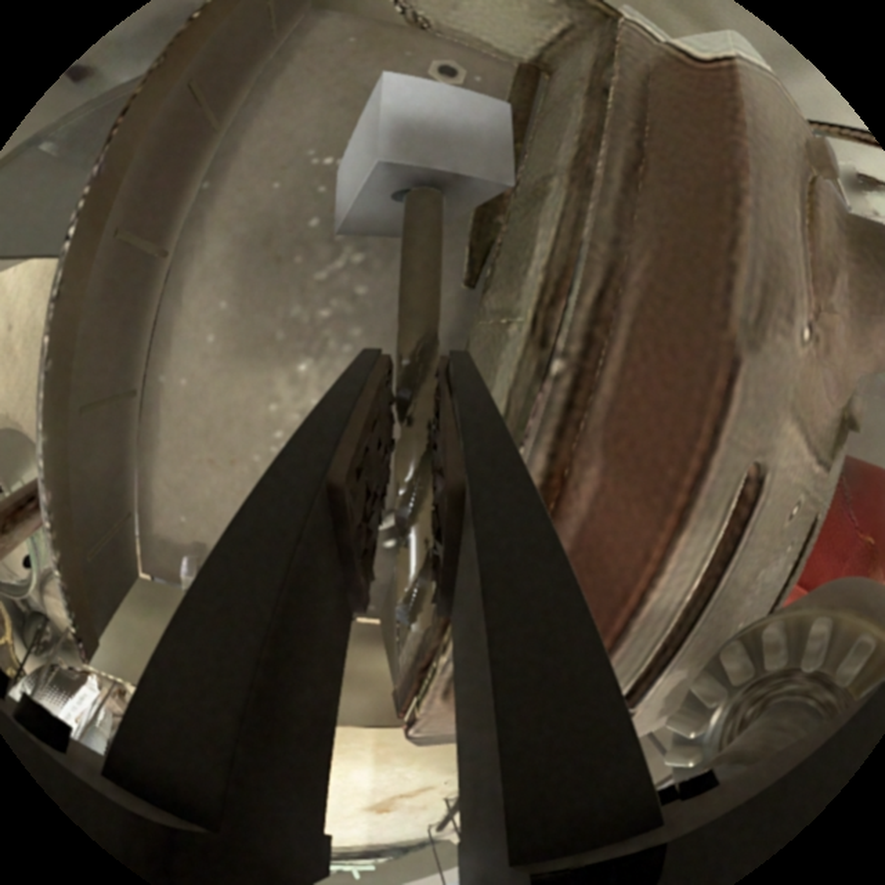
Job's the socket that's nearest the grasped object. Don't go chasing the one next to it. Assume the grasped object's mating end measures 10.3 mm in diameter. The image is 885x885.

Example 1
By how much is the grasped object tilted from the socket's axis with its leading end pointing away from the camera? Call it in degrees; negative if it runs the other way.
+7.1

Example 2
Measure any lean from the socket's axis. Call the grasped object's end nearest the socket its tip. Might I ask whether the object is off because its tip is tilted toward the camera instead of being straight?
No

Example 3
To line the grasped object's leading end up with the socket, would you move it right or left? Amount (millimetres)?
3.5 mm left

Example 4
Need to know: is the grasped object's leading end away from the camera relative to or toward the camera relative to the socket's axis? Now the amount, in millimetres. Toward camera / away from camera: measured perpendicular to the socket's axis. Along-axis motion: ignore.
5.4 mm toward
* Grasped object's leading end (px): (424, 195)
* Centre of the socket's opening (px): (411, 196)
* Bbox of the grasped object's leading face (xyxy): [404, 185, 444, 204]
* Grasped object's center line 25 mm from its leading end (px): (420, 283)
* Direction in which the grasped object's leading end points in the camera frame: [0.03, -0.99, -0.15]
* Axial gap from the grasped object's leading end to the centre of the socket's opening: 1.9 mm
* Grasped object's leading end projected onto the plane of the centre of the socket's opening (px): (424, 189)
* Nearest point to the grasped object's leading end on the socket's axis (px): (411, 202)
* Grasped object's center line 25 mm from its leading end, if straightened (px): (424, 285)
